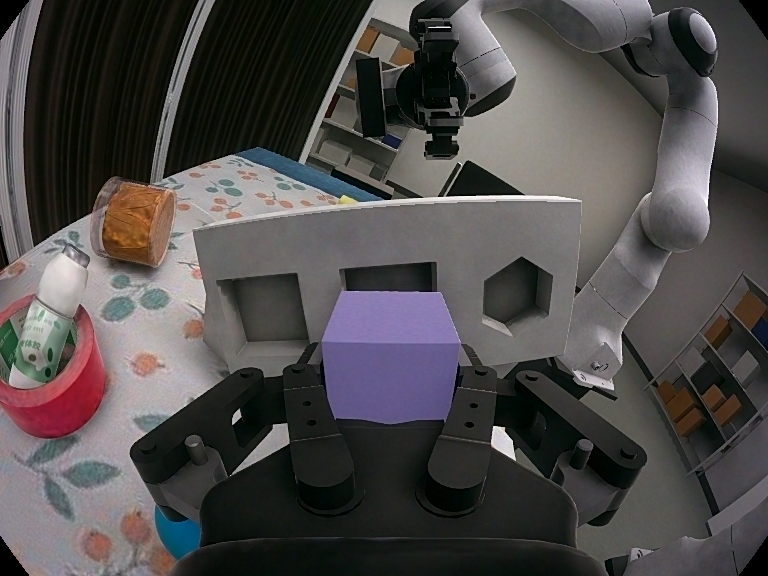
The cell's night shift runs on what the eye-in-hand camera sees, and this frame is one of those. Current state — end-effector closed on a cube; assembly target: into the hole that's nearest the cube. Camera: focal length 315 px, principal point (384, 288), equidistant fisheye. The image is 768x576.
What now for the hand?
Twist the cube 5 deg counterclockwise, as seen from its tail end. Move the cube 0.13 cm right and 1.05 cm toward the camera. Then guide it straight in.

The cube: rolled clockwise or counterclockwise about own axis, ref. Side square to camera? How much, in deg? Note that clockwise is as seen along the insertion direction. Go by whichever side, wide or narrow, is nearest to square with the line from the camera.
clockwise, 1 deg

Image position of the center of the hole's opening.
(391, 310)

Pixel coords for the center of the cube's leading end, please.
(390, 335)

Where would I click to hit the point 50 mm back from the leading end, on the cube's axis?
(390, 396)

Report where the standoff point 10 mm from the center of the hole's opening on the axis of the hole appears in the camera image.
(391, 317)

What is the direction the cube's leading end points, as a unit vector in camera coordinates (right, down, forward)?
[0.02, -0.35, 0.94]

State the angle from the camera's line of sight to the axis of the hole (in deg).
24 deg

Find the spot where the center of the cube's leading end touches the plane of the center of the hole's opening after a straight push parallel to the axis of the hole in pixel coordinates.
(389, 327)
